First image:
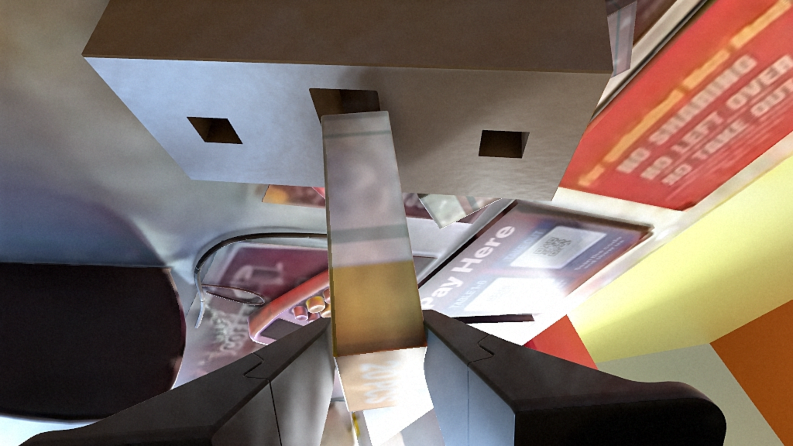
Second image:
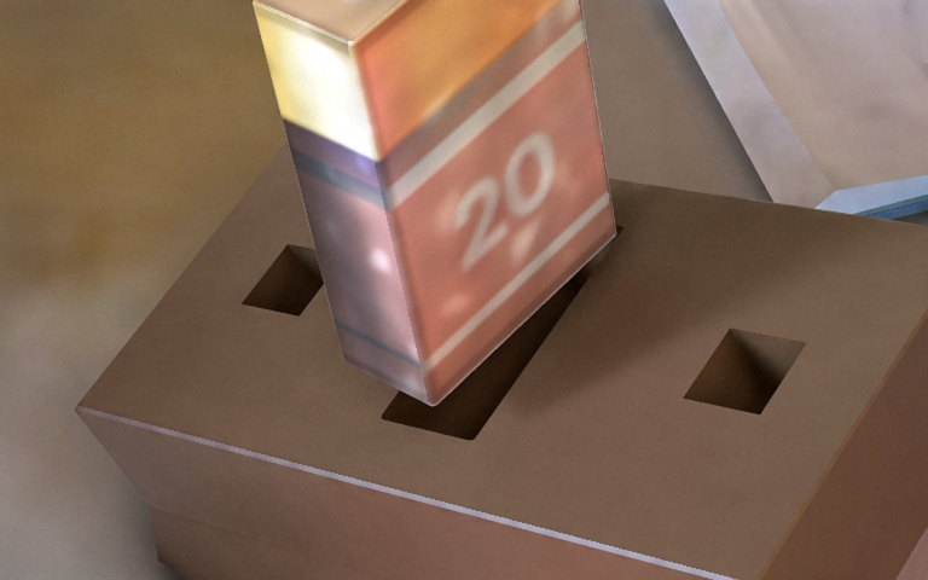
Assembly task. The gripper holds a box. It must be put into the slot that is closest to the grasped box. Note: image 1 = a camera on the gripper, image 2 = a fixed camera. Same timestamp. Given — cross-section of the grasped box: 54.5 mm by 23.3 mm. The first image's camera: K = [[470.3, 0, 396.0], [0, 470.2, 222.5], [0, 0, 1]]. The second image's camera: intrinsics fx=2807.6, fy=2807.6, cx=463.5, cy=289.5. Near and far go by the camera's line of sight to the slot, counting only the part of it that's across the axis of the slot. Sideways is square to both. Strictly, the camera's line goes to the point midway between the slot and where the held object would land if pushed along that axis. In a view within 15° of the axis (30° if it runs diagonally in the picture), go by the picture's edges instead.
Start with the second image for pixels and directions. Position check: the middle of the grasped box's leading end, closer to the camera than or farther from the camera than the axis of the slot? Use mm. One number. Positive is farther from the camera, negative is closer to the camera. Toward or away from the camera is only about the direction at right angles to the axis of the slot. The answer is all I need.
-4.1
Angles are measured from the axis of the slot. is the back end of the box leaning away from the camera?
no
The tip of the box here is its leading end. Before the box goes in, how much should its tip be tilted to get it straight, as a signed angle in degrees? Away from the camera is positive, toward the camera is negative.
-7°
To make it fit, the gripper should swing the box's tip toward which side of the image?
Right
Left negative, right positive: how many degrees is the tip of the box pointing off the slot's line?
-15°
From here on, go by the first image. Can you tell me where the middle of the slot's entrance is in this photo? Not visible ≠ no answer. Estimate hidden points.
(354, 137)
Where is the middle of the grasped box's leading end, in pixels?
(358, 165)
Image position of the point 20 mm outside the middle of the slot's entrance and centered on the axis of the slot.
(346, 180)
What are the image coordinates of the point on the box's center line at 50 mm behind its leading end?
(370, 277)
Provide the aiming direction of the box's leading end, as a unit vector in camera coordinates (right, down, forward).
[-0.12, -0.81, 0.57]
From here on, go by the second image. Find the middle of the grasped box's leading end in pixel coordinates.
(481, 296)
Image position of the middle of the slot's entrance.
(503, 321)
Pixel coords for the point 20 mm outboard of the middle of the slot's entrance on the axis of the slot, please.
(459, 251)
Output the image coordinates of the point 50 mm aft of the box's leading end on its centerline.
(440, 93)
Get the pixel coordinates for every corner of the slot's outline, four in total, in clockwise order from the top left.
(530, 210), (625, 226), (473, 441), (379, 418)
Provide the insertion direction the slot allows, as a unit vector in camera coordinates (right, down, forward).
[0.42, 0.67, 0.61]
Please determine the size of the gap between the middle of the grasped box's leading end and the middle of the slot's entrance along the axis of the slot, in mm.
11.2 mm
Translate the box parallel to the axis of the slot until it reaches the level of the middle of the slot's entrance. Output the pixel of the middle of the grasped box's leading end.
(506, 335)
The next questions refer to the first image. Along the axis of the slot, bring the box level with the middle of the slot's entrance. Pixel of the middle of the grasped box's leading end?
(362, 142)
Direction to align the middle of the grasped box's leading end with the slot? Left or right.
Left
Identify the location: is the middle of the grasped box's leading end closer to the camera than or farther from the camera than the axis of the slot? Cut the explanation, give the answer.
Farther
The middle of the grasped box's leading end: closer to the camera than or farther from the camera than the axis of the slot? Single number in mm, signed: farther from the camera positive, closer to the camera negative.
2.2
